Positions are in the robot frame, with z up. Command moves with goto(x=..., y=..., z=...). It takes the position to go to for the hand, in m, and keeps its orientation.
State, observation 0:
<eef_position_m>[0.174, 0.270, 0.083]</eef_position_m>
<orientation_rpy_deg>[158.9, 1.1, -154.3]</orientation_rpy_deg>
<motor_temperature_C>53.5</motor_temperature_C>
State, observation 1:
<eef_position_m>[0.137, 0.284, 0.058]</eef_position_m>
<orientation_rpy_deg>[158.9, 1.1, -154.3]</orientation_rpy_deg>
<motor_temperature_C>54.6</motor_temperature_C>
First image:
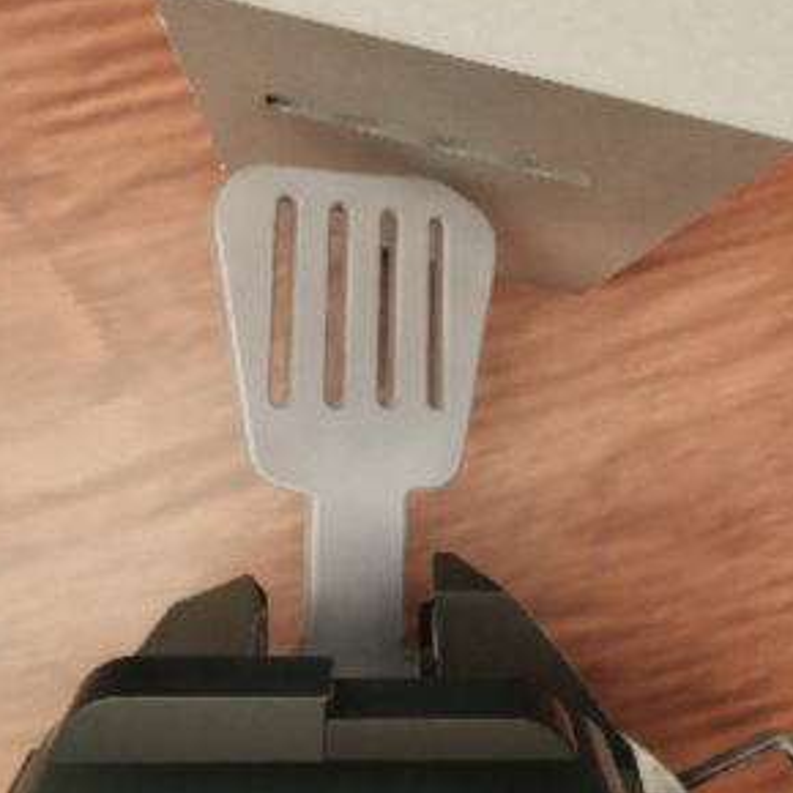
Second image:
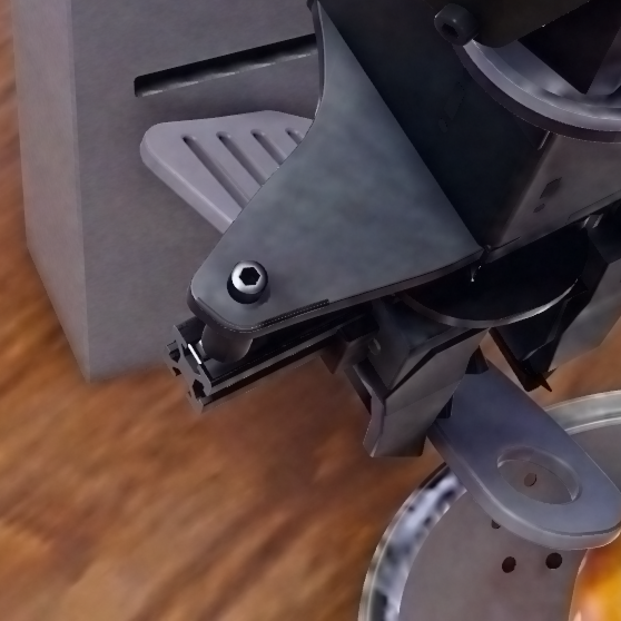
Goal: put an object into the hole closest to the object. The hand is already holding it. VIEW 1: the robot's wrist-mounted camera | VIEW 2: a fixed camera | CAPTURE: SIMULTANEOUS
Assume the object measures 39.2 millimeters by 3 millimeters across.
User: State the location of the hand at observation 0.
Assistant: [0.174, 0.270, 0.083]

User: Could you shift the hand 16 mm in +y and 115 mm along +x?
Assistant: goto(x=0.252, y=0.300, z=0.058)
